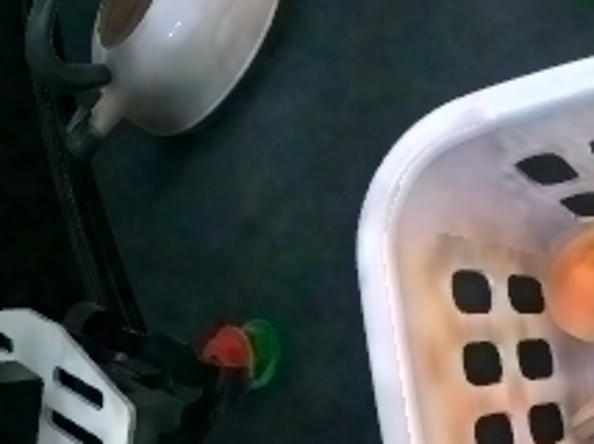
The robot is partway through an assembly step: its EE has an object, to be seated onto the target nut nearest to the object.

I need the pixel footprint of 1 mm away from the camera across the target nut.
1.3
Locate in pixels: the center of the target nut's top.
(240,354)
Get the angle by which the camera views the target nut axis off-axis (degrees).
45
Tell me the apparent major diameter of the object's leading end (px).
71
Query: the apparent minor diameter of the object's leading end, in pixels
41
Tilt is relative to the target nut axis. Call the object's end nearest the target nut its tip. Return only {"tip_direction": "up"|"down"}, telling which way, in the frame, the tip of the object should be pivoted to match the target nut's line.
{"tip_direction": "down"}
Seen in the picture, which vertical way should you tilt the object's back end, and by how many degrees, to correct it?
Up, 12°
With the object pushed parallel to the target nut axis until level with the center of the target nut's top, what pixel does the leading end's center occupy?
(242,360)
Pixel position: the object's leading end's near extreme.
(255,360)
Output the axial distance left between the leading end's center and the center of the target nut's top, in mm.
6.1
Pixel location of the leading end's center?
(233,361)
